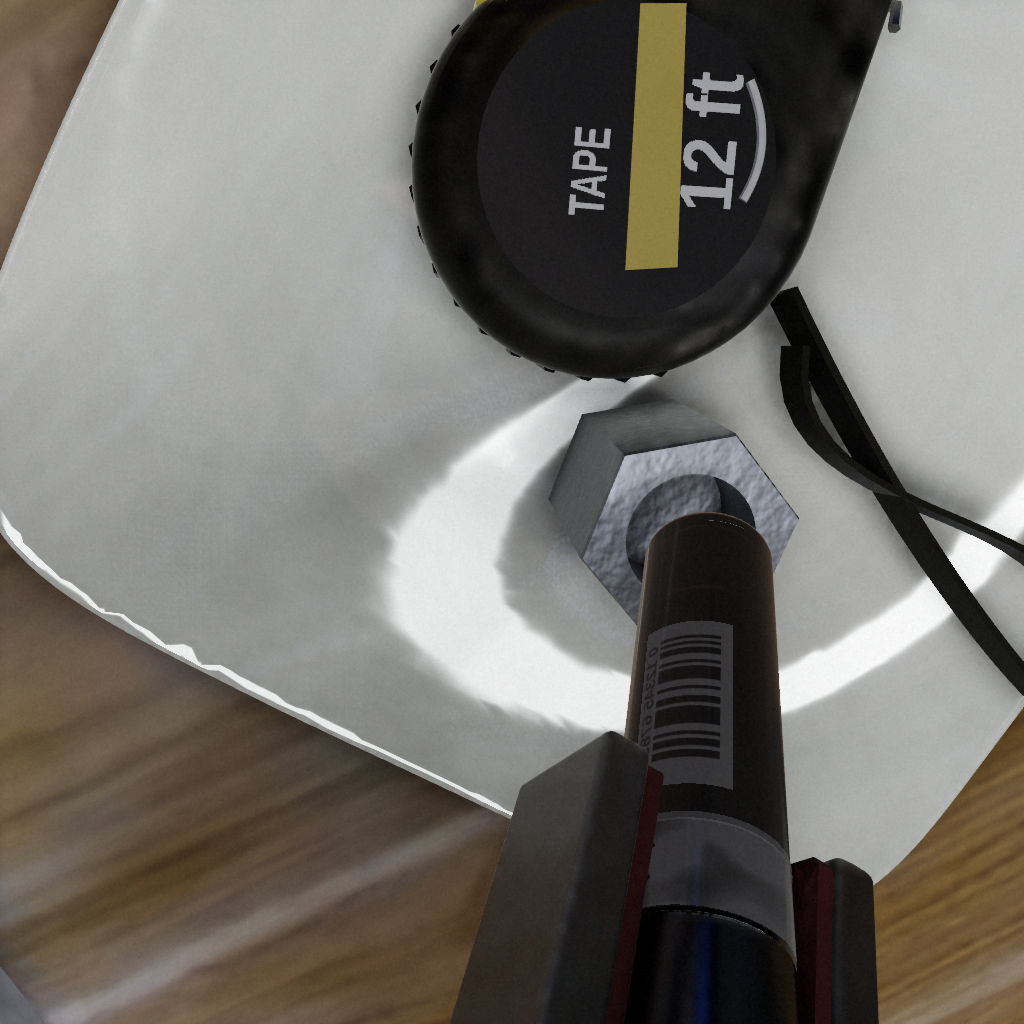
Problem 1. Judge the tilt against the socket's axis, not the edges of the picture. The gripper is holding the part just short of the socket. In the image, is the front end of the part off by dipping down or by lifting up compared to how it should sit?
up
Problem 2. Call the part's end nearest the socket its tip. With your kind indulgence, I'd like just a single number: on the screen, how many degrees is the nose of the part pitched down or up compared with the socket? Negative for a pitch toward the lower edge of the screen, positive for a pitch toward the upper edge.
+23°
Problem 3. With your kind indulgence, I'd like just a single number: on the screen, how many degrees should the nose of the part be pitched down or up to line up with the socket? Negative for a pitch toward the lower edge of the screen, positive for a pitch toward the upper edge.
-23°
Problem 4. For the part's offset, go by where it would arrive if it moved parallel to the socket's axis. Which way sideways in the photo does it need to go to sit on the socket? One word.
right
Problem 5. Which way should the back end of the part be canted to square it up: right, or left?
It should be canted right.
